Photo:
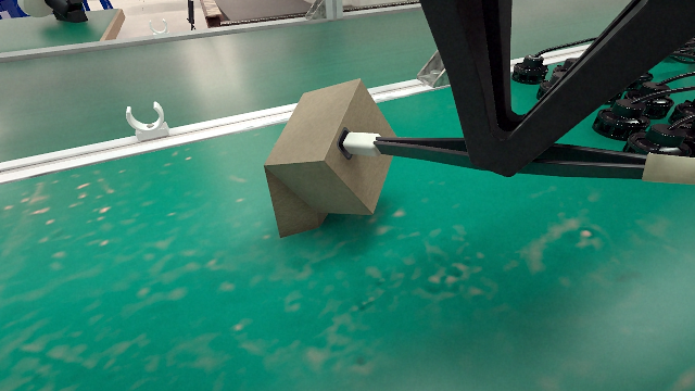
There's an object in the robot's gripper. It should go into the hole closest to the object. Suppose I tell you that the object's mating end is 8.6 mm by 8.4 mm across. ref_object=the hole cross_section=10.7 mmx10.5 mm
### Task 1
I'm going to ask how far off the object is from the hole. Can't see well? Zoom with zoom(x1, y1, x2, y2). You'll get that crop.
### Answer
zoom(300, 90, 410, 200)
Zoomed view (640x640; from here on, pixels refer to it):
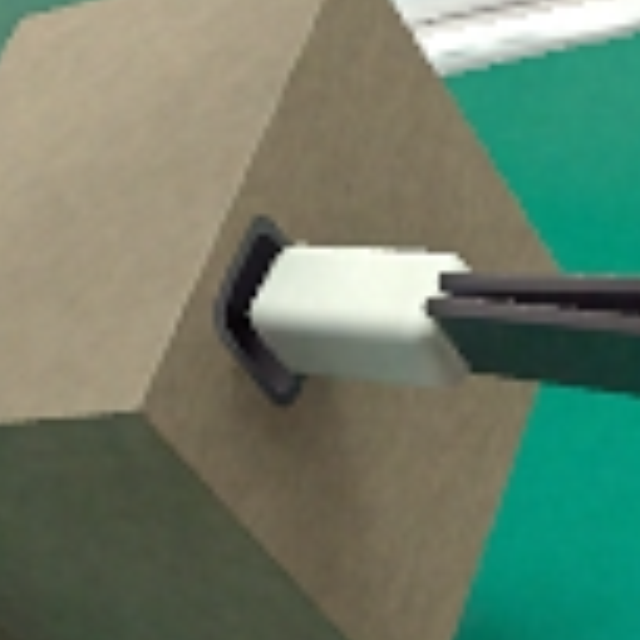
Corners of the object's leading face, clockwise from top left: (279, 236), (329, 300), (286, 379), (234, 317)
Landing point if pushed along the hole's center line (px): (274, 309)
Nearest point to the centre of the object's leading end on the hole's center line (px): (281, 311)

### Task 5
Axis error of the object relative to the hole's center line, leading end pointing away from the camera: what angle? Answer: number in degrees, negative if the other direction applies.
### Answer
5

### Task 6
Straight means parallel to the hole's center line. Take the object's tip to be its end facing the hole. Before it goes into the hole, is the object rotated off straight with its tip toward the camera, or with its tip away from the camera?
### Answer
It's rotated with its tip away from the camera.
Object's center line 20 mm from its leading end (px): (474, 324)
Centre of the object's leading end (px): (283, 308)

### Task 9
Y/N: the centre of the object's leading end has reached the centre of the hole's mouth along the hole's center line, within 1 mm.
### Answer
Yes

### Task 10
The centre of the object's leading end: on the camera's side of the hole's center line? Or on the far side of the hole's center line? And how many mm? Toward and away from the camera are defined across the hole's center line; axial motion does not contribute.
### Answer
0.2 mm to the far side
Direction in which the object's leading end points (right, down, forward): [-0.74, -0.17, 0.65]

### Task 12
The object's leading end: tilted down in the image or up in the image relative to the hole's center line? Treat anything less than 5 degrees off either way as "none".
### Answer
Up

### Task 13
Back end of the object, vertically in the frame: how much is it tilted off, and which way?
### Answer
8°, down

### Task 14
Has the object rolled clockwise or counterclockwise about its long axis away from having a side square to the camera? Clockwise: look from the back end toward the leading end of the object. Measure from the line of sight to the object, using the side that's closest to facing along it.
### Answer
Clockwise
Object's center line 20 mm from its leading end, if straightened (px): (486, 284)
